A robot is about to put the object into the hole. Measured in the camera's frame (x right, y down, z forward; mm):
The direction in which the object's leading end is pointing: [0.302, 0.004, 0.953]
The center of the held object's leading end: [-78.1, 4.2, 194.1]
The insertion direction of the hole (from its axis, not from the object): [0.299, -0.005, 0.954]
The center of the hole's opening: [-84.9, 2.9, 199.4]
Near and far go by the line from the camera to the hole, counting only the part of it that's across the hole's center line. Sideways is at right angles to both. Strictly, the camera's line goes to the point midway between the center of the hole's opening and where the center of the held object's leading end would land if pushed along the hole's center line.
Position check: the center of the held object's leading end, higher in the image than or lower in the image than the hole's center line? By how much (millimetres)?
Lower, 1.5 mm
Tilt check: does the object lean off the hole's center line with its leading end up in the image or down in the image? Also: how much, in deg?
0°
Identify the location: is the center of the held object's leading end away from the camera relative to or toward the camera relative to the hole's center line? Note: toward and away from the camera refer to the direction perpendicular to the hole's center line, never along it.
Toward
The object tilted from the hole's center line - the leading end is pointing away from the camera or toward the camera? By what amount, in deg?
0°
